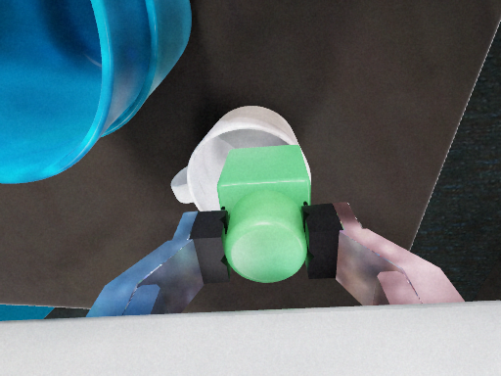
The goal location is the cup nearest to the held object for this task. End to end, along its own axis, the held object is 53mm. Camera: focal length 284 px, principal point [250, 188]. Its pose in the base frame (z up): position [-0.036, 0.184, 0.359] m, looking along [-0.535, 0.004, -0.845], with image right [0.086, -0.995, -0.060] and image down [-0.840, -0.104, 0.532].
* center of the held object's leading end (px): [266, 178]
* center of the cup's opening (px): [247, 185]
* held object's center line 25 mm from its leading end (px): [265, 206]
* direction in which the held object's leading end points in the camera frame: [0.05, -0.46, 0.88]
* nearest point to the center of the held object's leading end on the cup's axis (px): [246, 194]
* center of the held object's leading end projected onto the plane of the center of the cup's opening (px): [266, 169]
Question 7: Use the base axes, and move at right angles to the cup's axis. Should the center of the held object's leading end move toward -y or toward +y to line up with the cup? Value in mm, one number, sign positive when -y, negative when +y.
-8
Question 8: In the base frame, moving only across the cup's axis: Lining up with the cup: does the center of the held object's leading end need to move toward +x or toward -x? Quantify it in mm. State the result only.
10 mm -x
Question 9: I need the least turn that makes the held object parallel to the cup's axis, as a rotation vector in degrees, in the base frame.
[0, -5, 0]
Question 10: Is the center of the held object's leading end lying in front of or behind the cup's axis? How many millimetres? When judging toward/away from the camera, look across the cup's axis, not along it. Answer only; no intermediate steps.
10 mm in front
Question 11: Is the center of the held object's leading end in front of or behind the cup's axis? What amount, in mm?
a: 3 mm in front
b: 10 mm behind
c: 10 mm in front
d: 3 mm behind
c
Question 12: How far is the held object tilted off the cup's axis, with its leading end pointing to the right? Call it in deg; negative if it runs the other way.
0
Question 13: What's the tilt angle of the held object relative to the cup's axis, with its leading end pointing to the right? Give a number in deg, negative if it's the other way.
0
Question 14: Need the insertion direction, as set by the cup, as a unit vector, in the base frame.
[0.00, 0.00, -1.00]
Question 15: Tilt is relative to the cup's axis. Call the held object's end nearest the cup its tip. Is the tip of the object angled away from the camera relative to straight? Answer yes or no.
yes
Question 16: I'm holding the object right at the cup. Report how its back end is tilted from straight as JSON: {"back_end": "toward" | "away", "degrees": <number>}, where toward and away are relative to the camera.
{"back_end": "toward", "degrees": 5}
